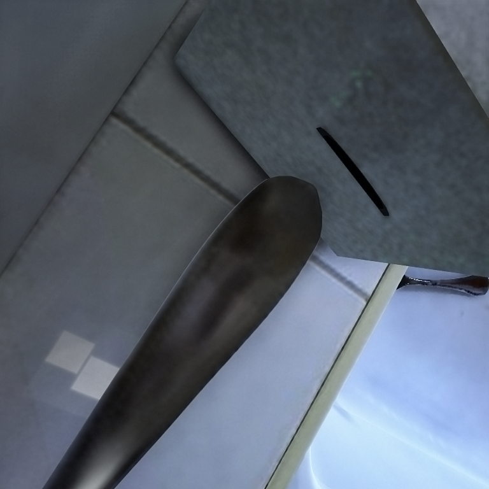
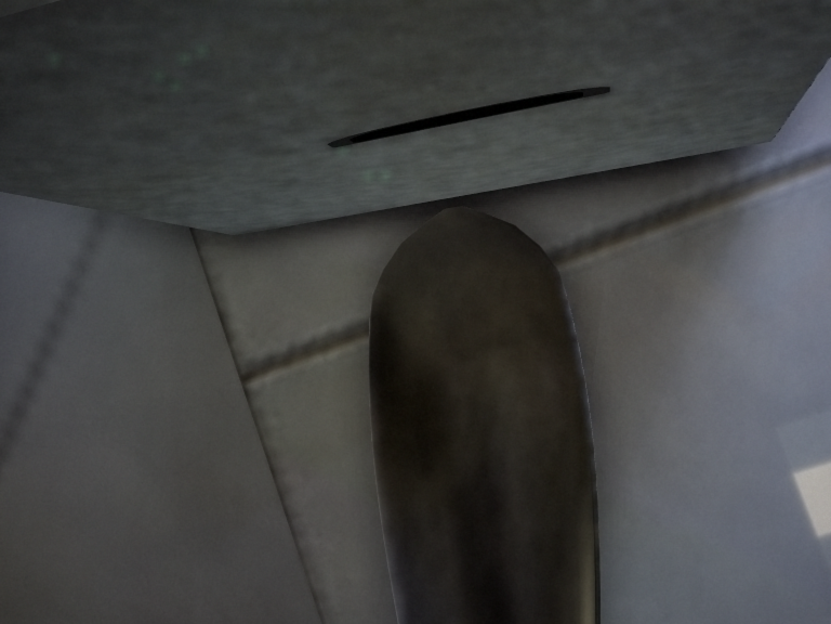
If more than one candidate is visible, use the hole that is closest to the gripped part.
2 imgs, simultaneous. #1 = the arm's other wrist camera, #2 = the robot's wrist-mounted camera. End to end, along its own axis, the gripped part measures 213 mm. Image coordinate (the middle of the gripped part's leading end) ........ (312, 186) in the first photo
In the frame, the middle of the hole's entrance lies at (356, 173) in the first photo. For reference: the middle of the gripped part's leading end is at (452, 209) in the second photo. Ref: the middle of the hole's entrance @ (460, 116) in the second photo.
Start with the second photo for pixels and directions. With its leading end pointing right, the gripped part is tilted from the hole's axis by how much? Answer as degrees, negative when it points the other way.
0.8
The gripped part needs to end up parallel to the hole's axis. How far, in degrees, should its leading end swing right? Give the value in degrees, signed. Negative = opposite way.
-0.8
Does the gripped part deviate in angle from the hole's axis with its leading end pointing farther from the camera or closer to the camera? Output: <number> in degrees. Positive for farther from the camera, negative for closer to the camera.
8.0
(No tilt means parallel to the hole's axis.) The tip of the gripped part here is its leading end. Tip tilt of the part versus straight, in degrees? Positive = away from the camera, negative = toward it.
+8.0°
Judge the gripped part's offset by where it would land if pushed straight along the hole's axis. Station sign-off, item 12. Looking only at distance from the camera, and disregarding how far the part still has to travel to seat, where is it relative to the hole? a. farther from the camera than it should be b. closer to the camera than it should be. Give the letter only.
a
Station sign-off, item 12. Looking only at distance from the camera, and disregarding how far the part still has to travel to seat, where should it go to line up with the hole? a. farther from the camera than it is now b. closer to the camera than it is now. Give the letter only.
b
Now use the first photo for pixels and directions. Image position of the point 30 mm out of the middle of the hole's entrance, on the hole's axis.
(268, 272)
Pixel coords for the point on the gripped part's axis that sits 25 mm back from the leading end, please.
(247, 268)
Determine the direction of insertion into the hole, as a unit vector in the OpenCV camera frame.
[0.66, -0.72, 0.22]
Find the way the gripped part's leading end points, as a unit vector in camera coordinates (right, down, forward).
[0.59, -0.73, 0.34]
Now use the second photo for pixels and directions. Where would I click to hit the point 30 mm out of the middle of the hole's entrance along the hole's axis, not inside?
(502, 447)
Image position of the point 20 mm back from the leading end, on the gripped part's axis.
(475, 412)
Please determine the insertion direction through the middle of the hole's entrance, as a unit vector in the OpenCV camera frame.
[-0.12, -0.99, 0.04]
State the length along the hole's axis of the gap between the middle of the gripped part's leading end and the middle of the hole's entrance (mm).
7.2
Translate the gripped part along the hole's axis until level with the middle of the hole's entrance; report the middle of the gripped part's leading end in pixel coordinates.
(443, 138)
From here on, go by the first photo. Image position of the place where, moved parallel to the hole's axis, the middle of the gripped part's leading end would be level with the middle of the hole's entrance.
(331, 165)
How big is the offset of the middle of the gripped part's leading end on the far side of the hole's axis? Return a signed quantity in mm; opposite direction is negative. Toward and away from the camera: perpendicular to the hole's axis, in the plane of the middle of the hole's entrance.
4.8
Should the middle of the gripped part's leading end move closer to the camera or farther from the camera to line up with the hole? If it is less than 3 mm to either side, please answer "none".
Closer
